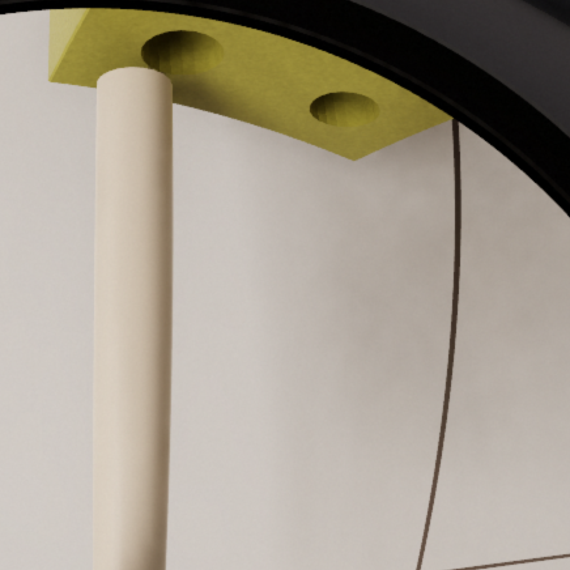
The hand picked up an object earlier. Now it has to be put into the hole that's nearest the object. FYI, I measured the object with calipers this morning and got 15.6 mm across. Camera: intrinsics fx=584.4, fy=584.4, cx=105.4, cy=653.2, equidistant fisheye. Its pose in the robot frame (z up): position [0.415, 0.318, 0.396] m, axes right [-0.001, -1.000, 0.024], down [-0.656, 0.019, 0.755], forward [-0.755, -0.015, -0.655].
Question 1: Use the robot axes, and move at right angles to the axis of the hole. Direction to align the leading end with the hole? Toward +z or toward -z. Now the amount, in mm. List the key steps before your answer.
Move to the right ≈ 10.5 mm, along [0.06, -0.99, 0.11]
Move away from the viewer ≈ -1.4 mm, along [-0.49, -0.13, -0.86]
z: 10.5 × 0.11 + -1.4 × -0.86 = 2.4 mm
Final answer: +z, 2.4 mm
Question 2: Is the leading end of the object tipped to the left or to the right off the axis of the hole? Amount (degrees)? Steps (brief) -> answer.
Leading end at (134, 85)
50 mm back along its center line: (133, 287)
If it were straight, that would be at (139, 283)
The difference has a component of 7.3 px to the left
At about 5.09 px/mm, that's 7.3 / 5.09 = 1.4 mm
Its back end leans asin(1.4 / 50) = 2° that way, so its leading end points to the right
Final answer: right, 2°
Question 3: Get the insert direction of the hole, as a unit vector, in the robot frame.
[0.87, 0.00, -0.50]
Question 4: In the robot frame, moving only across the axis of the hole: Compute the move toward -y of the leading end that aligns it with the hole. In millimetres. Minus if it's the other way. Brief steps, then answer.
Move to the right ≈ 10.5 mm, along [0.06, -0.99, 0.11]
Move away from the viewer ≈ -1.4 mm, along [-0.49, -0.13, -0.86]
y: 10.5 × -0.99 + -1.4 × -0.13 = -10.2 mm
Final answer: 10.2
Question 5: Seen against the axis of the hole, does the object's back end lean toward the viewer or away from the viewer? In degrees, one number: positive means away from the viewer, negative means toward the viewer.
4
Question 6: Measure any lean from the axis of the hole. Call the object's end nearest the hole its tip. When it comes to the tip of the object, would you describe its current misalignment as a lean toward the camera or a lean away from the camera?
Toward
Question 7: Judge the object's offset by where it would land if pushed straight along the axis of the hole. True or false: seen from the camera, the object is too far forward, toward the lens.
False
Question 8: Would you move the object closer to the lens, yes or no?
Yes
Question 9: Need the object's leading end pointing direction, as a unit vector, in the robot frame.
[0.90, -0.02, -0.43]
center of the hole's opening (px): (182, 53)
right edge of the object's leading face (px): (172, 85)
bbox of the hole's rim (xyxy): [140, 30, 224, 74]
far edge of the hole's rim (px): (182, 74)
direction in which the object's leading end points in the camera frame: [0.01, -0.92, -0.40]
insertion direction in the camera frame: [-0.01, -0.94, -0.33]
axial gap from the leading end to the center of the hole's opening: 8.6 mm
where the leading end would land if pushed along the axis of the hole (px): (133, 57)
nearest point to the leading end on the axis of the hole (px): (184, 80)
